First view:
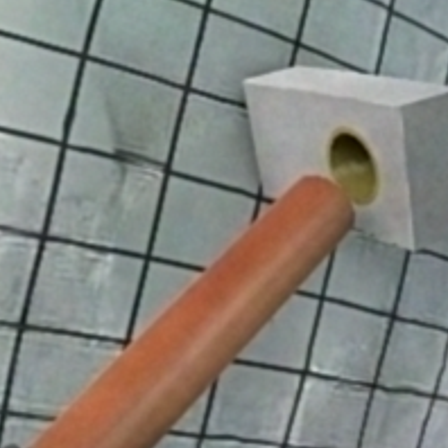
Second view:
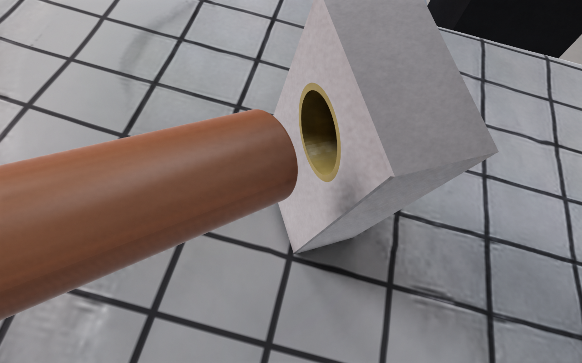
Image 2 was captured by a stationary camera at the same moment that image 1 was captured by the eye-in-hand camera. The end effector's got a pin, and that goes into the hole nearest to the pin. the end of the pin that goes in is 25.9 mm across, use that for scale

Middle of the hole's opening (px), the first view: (352, 166)
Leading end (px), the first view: (325, 203)
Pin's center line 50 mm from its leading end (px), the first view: (243, 289)
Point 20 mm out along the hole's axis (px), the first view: (309, 181)
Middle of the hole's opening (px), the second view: (317, 133)
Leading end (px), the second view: (267, 155)
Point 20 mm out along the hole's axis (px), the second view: (255, 145)
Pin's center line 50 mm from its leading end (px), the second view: (68, 219)
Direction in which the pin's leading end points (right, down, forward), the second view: [0.73, -0.29, 0.61]
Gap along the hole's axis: 20 mm
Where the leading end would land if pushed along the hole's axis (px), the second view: (332, 142)
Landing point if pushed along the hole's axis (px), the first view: (367, 188)
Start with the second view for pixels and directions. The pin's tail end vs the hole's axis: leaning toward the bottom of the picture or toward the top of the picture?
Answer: Down
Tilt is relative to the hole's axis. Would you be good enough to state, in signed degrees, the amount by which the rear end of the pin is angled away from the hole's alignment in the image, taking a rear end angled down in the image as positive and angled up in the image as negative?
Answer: +5°
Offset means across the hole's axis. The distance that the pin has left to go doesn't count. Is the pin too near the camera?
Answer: Yes
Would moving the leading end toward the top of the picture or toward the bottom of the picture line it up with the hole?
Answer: Up
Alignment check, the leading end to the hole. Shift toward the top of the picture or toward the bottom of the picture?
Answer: Up
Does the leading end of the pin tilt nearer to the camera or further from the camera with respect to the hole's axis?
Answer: Further
